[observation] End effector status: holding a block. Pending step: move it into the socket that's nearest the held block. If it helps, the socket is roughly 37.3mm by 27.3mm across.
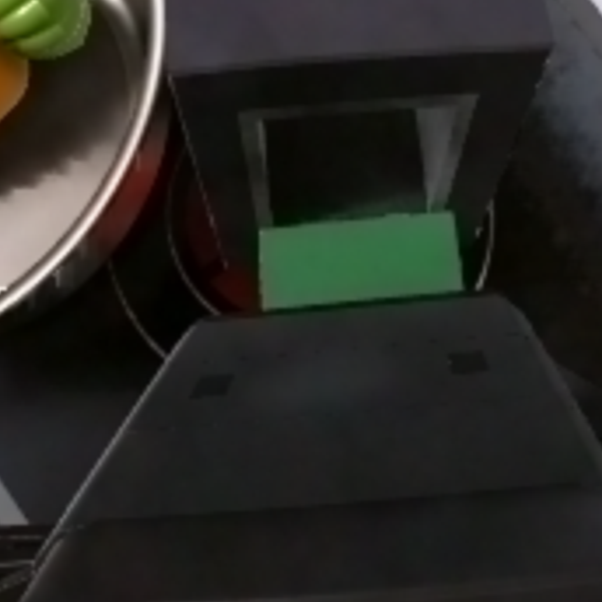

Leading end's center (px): (364, 280)
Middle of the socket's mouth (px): (354, 171)
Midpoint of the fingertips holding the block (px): (379, 428)
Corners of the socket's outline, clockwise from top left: (256, 121), (458, 105), (430, 211), (271, 225)
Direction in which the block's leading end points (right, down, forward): [-0.06, -0.92, 0.38]
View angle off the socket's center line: 65°
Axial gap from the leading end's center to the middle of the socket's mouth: 16.2 mm
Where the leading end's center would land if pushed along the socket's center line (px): (353, 183)
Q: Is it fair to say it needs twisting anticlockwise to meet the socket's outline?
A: No
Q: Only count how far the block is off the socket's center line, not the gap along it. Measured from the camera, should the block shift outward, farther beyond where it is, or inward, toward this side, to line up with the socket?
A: Inward
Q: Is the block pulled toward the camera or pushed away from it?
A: pushed
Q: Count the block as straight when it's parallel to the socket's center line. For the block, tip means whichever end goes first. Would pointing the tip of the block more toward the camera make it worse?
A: No
